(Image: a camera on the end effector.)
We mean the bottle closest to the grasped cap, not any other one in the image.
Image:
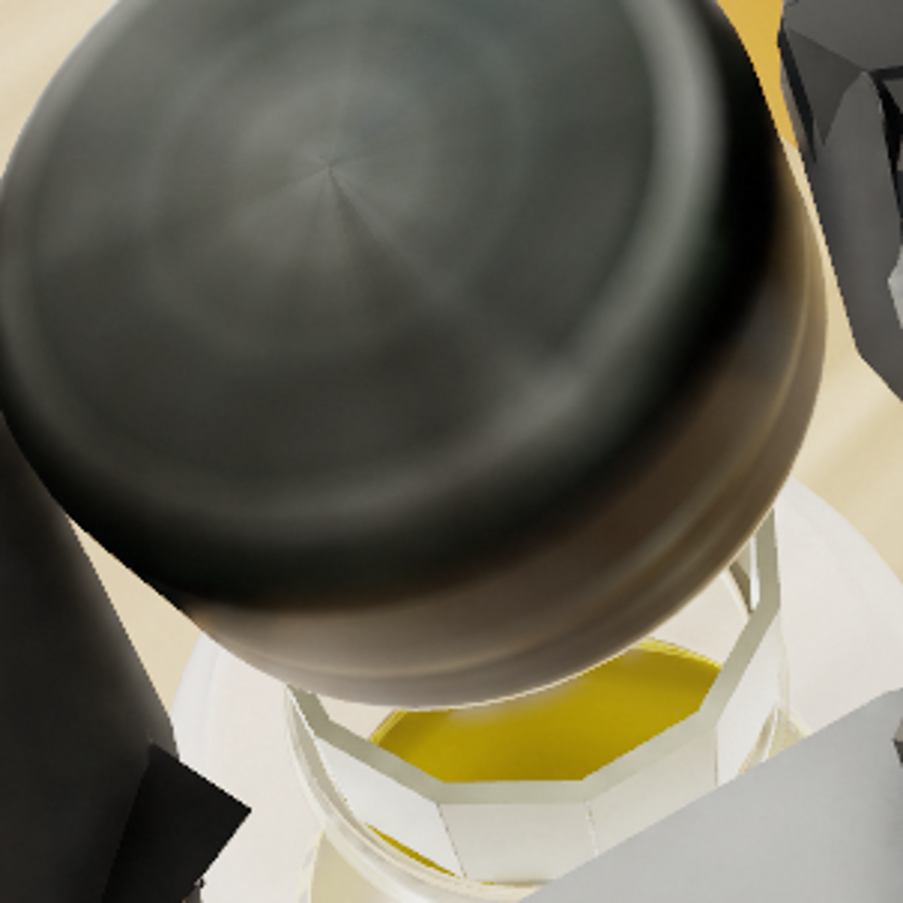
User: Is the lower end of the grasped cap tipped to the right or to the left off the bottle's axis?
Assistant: Right
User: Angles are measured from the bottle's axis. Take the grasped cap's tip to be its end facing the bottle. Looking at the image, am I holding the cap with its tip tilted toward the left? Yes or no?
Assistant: No
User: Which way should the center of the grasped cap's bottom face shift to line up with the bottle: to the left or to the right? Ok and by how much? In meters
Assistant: 0.001 m right
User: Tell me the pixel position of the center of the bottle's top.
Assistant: (511, 546)
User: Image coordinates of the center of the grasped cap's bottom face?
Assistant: (456, 348)
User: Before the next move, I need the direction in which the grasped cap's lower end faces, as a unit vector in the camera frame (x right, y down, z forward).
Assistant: [0.33, 0.49, 0.81]
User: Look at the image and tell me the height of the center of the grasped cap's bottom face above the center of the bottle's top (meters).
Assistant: 0.026
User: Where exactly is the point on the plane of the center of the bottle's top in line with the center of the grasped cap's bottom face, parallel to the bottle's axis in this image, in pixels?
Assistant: (503, 549)
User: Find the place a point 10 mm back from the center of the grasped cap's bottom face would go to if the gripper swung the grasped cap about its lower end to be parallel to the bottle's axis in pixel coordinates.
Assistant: (432, 249)
